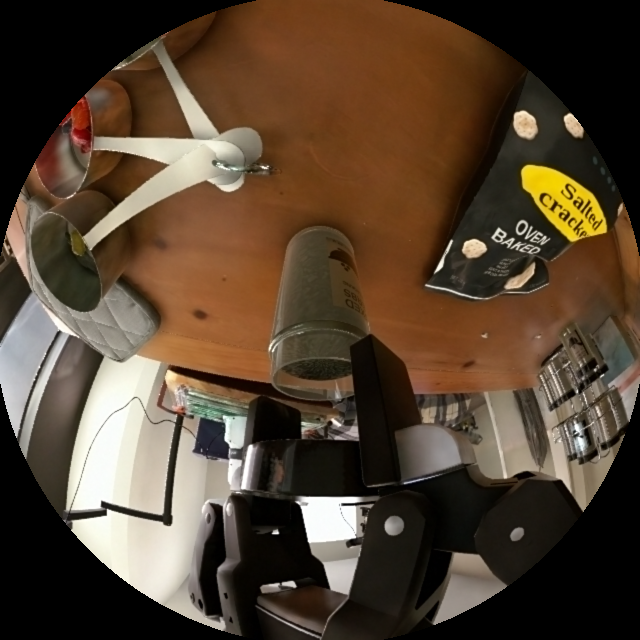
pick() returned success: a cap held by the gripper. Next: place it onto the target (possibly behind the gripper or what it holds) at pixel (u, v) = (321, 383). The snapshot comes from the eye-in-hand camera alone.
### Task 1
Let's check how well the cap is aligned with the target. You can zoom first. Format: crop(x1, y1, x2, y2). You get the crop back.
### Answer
crop(160, 190, 510, 540)
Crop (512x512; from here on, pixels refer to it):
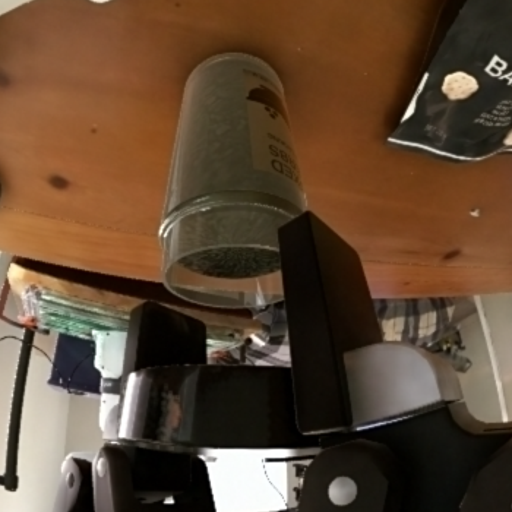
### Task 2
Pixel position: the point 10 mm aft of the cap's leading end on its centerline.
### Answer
(236, 443)
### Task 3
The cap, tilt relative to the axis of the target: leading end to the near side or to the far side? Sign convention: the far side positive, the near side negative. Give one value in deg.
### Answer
8
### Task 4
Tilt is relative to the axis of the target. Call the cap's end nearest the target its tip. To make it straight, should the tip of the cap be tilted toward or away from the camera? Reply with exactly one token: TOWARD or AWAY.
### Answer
TOWARD
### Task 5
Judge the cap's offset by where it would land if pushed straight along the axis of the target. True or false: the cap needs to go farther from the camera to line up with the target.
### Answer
True
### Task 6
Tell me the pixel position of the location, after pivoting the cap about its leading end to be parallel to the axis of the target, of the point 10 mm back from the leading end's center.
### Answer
(239, 443)
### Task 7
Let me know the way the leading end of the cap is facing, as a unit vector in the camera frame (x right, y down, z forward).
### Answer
[0.03, -0.67, 0.75]
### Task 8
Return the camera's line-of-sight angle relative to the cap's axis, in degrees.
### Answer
78
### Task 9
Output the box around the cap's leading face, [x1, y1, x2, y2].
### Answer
[125, 363, 351, 413]
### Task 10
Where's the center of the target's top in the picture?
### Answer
(236, 282)
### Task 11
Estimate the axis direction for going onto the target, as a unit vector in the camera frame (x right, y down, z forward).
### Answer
[-0.01, -0.76, 0.65]
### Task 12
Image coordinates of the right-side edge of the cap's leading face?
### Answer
(347, 391)
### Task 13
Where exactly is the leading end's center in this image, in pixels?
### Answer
(238, 396)
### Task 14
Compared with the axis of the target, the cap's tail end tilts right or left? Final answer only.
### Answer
Left
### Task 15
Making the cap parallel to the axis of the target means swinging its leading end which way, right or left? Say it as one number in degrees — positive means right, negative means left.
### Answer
-2
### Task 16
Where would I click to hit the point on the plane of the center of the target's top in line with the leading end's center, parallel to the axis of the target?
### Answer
(236, 263)
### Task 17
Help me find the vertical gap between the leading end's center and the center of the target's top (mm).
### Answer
30.9
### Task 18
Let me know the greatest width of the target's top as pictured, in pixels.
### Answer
151
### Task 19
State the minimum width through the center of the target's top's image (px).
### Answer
63
